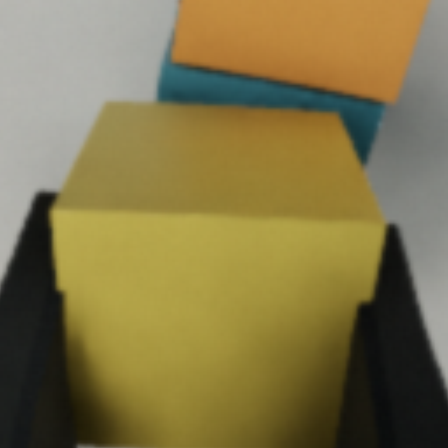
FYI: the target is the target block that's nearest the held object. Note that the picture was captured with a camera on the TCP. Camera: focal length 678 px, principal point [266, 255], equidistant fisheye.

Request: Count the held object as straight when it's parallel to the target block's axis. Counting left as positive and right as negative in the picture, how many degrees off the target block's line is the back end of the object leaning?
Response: -2°
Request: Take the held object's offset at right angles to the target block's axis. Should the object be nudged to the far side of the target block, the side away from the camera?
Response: No
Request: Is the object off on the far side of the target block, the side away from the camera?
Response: Yes
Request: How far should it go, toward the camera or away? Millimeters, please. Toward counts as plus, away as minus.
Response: +2.1 mm
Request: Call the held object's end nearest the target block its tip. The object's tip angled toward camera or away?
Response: away
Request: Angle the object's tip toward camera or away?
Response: toward
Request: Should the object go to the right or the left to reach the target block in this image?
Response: The right
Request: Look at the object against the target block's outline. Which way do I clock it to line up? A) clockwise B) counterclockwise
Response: A
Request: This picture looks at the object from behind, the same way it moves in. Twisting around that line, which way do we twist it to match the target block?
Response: Clockwise.
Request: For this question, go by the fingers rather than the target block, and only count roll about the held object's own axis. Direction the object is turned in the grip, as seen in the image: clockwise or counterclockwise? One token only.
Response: counterclockwise
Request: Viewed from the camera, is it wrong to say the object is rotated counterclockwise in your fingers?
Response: No
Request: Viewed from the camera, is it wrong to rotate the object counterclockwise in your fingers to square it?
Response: Yes
